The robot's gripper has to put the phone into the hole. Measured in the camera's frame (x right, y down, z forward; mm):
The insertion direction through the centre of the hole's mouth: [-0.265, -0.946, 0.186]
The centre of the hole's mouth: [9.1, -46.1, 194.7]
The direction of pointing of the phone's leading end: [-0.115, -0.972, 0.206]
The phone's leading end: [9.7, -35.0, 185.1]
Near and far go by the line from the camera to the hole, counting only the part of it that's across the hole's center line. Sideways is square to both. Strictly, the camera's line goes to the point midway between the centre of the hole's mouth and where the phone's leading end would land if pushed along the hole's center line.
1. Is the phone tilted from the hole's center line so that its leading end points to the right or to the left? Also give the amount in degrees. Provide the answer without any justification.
right, 8 degrees
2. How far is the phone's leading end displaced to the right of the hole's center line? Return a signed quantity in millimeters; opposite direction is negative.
-2
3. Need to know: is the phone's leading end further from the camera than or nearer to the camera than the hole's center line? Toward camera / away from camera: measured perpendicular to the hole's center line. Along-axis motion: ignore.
nearer
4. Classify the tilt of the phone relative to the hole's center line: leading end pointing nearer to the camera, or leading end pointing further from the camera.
further
